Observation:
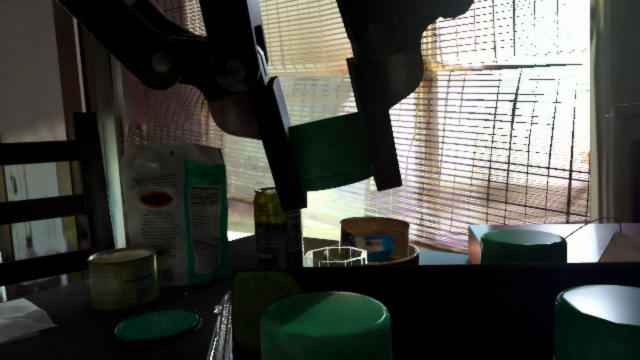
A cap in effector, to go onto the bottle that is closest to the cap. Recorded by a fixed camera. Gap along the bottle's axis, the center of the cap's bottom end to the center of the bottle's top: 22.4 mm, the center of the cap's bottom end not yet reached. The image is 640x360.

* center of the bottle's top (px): [335, 254]
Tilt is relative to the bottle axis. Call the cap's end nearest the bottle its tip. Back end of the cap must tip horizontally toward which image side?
Right
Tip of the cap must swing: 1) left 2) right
1
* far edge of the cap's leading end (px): [335, 176]
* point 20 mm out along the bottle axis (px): [333, 190]
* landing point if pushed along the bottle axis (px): [339, 252]
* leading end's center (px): [336, 181]
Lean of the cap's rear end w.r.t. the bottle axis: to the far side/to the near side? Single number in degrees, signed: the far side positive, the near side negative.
-3
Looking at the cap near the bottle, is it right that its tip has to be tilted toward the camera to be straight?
Yes
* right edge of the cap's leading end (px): [375, 173]
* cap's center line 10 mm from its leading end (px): [329, 150]
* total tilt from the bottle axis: 10°
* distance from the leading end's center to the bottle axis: 2.2 mm
